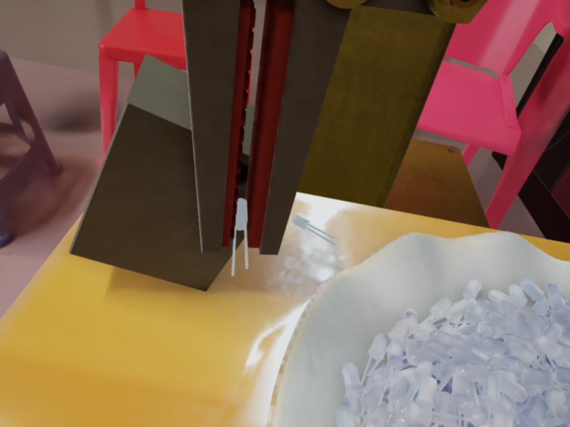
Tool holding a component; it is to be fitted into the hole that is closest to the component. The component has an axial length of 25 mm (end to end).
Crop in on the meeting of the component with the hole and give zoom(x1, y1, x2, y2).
zoom(160, 110, 360, 310)
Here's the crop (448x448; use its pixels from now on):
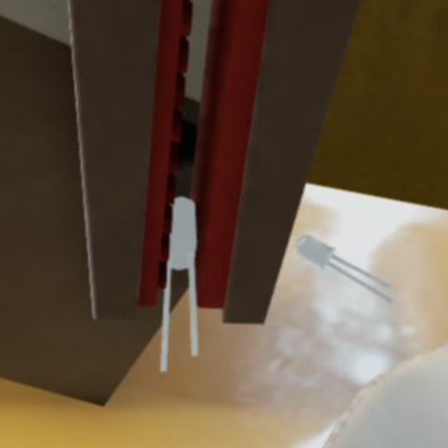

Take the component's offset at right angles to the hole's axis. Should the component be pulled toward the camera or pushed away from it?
pushed

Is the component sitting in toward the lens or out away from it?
in

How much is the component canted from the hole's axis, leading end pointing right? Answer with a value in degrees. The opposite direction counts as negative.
1

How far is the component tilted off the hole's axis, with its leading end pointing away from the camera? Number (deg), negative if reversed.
-4

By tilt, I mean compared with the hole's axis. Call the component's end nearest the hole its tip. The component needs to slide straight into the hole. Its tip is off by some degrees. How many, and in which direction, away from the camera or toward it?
4 degrees, toward the camera.

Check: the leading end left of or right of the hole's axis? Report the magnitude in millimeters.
right, 0.3 mm
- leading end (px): (180,203)
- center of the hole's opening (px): (177,144)
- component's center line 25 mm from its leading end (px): (178,367)
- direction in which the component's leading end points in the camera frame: [-0.06, -0.71, 0.70]
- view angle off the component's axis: 43°
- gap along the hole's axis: 21.1 mm
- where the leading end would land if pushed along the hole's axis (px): (179,107)
